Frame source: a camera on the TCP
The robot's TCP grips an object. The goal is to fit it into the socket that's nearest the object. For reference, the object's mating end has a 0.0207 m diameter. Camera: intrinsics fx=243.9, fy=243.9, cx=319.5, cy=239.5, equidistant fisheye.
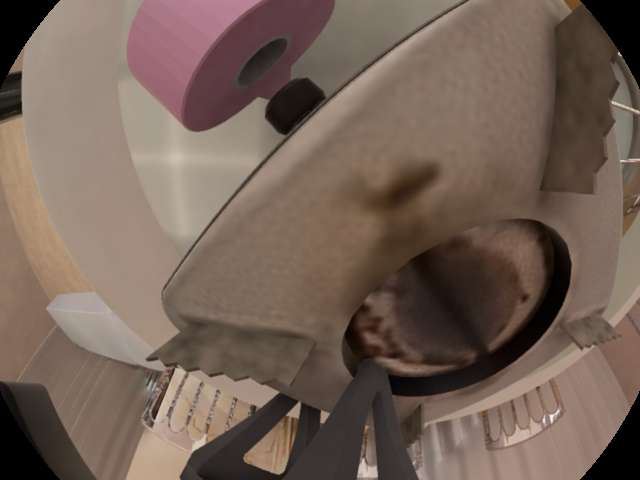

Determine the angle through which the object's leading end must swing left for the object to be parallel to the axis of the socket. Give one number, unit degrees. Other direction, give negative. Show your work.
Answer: Leading end at [282, 94]
50 mm back along its center line: [380, 197]
If it were straight, that would be at [379, 197]
The difference has a component of 0.5 px right
At about 2.7 px/mm, that's 0.5 / 2.7 = 0.2 mm
Its back end leans asin(0.2 / 50) = 0° that way
=> 0
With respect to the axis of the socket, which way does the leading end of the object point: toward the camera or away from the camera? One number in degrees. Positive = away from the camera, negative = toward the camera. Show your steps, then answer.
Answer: Leading end at [282, 94]
50 mm back along its center line: [380, 197]
If it were straight, that would be at [379, 197]
The difference has a component of 0.4 px toward the camera
At about 1.01 px/mm, that's 0.4 / 1.01 = 0.4 mm
Its back end leans asin(0.4 / 50) = 0° that way
=> 0
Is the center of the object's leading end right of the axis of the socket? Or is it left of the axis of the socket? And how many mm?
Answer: left, 3.6 mm
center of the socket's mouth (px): [263, 62]
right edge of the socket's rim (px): [287, 40]
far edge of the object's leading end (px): [286, 97]
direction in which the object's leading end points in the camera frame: [-0.69, -0.65, -0.32]
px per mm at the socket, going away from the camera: 0.9
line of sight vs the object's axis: 78°
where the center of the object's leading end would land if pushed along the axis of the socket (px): [255, 69]
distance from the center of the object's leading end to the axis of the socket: 3.6 mm
